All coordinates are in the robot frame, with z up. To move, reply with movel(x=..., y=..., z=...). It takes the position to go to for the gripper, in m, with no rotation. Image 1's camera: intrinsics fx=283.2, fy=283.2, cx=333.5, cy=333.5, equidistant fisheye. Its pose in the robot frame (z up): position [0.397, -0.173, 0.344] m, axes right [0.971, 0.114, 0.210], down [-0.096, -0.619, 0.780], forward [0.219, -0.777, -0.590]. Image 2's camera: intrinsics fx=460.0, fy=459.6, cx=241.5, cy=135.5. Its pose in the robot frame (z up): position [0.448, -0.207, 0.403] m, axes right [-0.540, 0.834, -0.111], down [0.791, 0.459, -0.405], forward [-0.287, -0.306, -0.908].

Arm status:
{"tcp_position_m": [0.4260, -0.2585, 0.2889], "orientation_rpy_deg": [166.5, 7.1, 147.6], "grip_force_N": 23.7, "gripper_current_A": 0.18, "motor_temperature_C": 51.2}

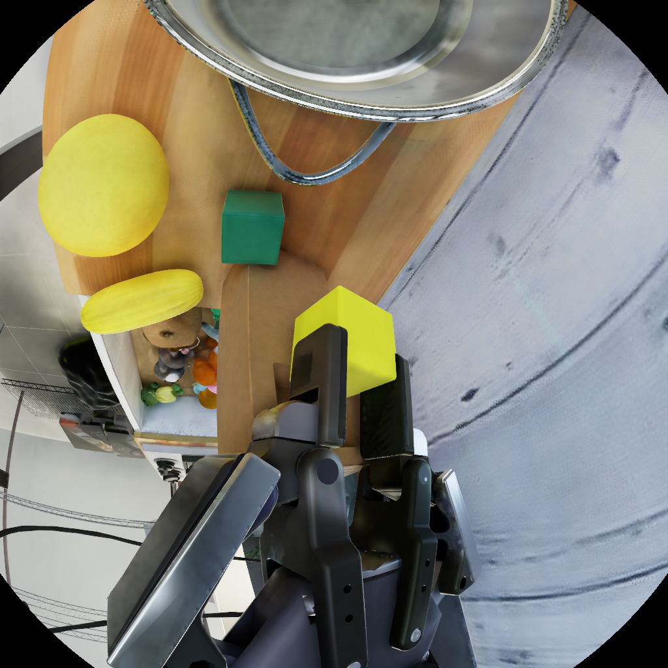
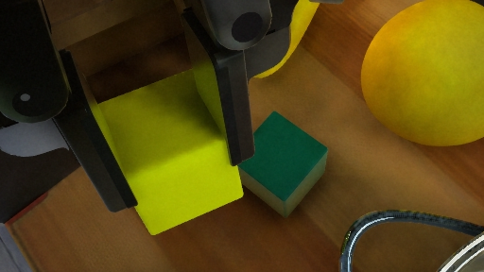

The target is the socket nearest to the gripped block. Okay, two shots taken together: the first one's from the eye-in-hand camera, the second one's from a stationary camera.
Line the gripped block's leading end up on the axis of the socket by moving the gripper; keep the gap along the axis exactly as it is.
movel(x=0.4240, y=-0.2573, z=0.3081)
